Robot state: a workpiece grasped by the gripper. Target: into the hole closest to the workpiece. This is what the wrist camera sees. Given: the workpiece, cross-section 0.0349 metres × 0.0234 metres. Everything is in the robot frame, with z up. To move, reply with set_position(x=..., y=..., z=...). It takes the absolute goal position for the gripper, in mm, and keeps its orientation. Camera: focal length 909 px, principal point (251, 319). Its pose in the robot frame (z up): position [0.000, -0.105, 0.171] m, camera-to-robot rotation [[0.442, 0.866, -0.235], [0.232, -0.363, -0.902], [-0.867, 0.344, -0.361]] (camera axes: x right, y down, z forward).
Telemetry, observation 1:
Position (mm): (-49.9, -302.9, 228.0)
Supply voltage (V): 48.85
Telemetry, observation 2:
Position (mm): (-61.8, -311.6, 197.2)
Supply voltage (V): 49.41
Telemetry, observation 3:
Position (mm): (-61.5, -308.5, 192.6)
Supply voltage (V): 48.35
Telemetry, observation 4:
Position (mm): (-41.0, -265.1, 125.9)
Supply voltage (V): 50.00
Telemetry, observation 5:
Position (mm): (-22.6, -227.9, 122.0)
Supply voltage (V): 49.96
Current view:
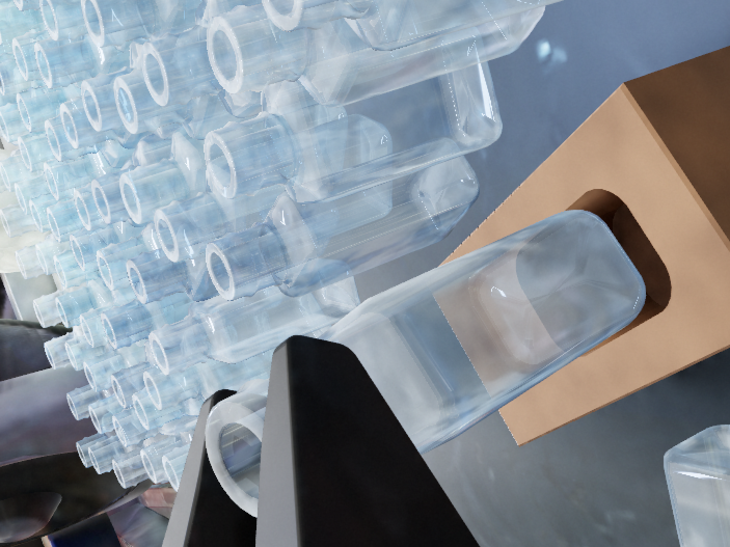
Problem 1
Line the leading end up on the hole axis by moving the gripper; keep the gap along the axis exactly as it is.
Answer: set_position(x=-22.5, y=-227.5, z=122.0)
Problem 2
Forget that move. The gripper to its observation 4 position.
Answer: set_position(x=-41.0, y=-265.1, z=125.9)
